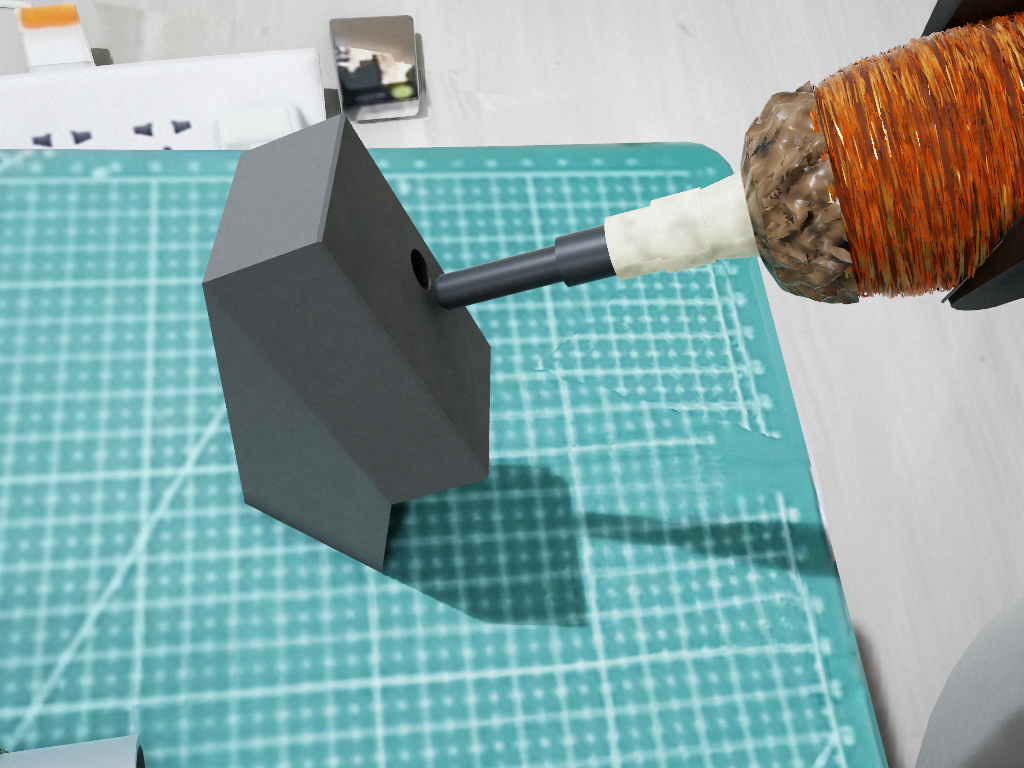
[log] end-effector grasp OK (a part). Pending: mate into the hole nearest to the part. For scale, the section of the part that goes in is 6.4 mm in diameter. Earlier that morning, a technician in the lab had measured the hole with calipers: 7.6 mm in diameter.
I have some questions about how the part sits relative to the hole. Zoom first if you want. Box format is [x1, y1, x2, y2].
[410, 200, 620, 410]
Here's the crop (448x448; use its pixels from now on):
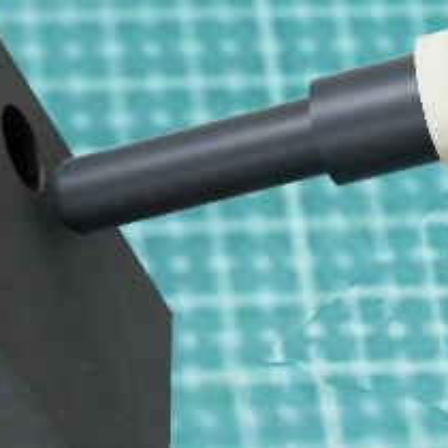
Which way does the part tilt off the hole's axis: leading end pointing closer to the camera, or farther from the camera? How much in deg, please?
farther, 1°
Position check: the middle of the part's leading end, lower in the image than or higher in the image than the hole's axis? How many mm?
lower, 5 mm
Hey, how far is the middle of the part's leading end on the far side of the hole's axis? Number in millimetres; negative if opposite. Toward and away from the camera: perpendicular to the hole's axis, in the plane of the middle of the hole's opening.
1
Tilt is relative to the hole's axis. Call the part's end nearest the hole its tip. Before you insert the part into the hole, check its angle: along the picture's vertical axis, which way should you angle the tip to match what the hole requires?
Down
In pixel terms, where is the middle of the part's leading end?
(64, 200)
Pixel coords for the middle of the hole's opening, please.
(23, 148)
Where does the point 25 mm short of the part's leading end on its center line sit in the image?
(351, 126)
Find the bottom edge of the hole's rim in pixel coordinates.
(38, 192)
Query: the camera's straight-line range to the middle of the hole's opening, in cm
18.7 cm
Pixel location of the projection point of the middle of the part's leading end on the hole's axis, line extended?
(42, 142)
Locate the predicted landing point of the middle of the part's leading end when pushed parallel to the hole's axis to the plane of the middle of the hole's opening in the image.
(45, 206)
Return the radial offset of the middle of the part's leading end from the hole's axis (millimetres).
5 mm
